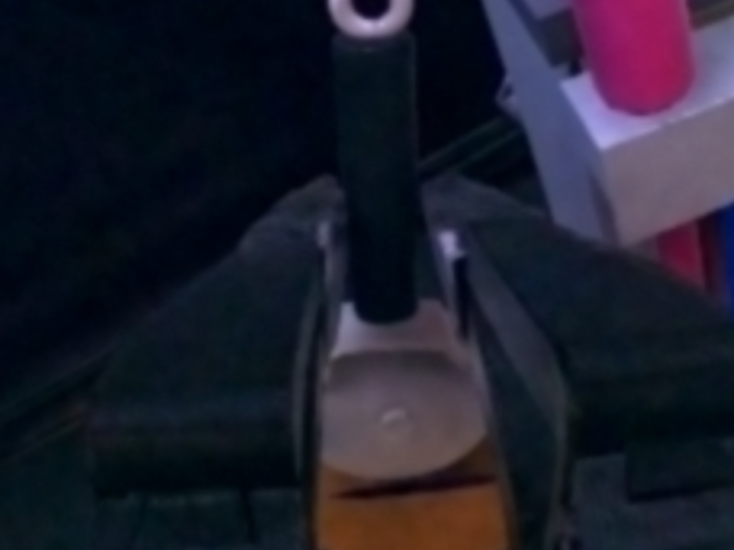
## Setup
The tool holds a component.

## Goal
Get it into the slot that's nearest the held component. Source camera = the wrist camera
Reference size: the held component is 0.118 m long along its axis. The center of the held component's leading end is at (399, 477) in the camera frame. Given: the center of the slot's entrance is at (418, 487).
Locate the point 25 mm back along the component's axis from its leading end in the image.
(396, 403)
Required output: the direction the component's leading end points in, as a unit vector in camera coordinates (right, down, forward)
[0.05, 0.86, 0.51]
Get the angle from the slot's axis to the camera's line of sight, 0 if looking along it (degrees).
39.1 degrees
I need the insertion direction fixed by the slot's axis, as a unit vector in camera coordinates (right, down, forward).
[0.06, 0.87, 0.49]
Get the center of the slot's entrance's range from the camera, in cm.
20.6 cm
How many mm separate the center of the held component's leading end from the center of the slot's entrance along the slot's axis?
6 mm
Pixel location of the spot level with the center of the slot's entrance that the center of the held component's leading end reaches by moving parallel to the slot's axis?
(400, 493)
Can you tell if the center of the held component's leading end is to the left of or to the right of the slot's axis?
Left
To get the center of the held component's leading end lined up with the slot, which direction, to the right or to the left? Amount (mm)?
Right, 4 mm
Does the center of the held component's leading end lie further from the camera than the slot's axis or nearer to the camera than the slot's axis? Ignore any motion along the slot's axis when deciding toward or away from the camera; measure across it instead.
Nearer
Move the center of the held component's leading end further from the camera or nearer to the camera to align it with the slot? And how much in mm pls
Further, 1 mm
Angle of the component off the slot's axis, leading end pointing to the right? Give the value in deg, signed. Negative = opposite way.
-0.8
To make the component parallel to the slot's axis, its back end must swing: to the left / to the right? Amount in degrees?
Left, 0.8 degrees
